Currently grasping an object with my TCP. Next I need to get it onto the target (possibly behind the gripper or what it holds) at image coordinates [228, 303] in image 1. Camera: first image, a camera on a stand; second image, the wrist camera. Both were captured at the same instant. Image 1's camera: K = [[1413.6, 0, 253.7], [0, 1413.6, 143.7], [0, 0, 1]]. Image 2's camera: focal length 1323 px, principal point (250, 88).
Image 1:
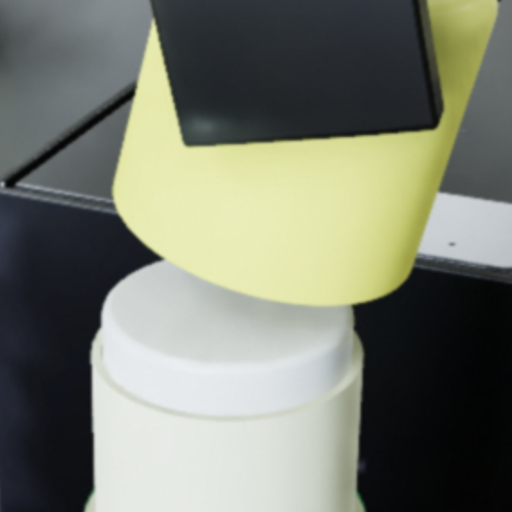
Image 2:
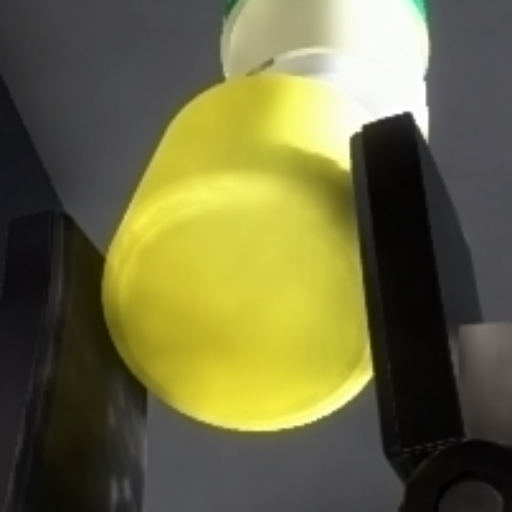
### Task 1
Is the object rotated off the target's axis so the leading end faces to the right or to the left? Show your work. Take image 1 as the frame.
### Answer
Leading end at (264, 219)
10 mm back along its center line: (289, 131)
If it were straight, that would be at (266, 126)
The difference has a component of 23.3 px to the right
At about 10.31 px/mm, that's 23.3 / 10.31 = 2.3 mm
Its tail end leans asin(2.3 / 10) = 13° that way, so its leading end points to the left
Final answer: left
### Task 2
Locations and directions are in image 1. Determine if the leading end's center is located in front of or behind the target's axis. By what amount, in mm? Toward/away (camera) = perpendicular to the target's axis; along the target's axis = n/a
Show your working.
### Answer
Image 1: leading end at (264, 219), target at (228, 303)
Image 2: leading end at (276, 191), target at (323, 158)
Let g be the gap along the axis, d the offset away from image 1's camera, and s the offset to the right in image 1
s ≈ 3.4 mm
In image 1 it looks 8.3 mm out along the axis: 0.89 g + 0.46 d - 0.01 s = 8.3
In image 2 it looks -5.8 mm across the axis (right is positive): -0.81 d - 0.58 s = -5.8
Solving: g = 6.9 mm, d = 4.7 mm
Final answer: behind, 4.7 mm
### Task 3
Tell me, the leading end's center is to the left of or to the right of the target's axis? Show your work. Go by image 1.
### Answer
Leading end at (264, 219), target at (228, 303)
Gap along the axis ≈ 7.0 mm
Pushed straight on, it lands at (262, 282)
Its miss has a component of 34.1 px to the right
Scale that way ≈ 10.0 px/mm
Offset = 34.1 / 10.0 = 3.4 mm
Final answer: right
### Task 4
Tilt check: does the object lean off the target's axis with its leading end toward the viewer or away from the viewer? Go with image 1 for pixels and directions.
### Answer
away
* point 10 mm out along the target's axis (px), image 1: (229, 210)
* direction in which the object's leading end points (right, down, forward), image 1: [-0.24, 0.88, 0.41]
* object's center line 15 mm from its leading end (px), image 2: (260, 247)
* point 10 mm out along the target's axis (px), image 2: (323, 207)
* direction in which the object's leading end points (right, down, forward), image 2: [0.13, -0.35, 0.93]
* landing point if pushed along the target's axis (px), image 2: (278, 157)
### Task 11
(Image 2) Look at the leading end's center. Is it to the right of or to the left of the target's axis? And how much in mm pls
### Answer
left, 5.8 mm
